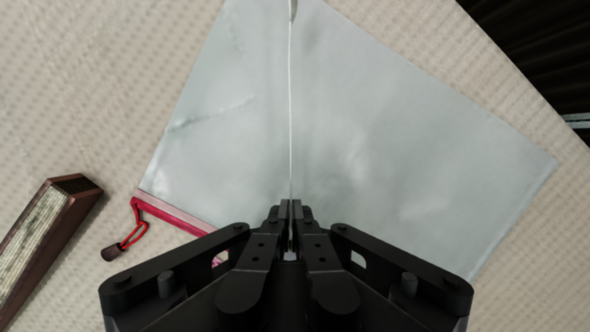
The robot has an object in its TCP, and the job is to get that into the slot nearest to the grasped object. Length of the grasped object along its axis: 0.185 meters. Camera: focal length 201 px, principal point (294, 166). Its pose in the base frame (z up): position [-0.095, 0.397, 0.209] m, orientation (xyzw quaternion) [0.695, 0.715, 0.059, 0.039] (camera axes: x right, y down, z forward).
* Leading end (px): (290, 239)

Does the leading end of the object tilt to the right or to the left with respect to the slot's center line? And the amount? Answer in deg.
Right, 14 degrees

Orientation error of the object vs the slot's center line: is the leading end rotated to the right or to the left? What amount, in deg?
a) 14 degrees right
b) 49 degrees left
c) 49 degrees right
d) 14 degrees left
a

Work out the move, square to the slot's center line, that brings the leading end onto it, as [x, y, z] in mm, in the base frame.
[0.1, 0.4, 2.4]
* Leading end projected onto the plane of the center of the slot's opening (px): (289, 242)

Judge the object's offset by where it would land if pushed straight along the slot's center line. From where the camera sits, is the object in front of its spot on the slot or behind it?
behind

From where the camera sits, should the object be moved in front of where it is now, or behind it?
in front

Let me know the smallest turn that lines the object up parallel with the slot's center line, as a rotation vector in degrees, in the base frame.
[0, -1, -15]

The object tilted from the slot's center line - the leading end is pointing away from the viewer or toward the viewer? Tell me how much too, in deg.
Away, 4 degrees

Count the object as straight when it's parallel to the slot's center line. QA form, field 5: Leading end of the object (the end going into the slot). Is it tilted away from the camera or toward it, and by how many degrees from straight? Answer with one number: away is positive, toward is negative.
4°

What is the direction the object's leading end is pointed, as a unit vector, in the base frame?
[1.00, 0.03, -0.02]
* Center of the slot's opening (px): (290, 243)
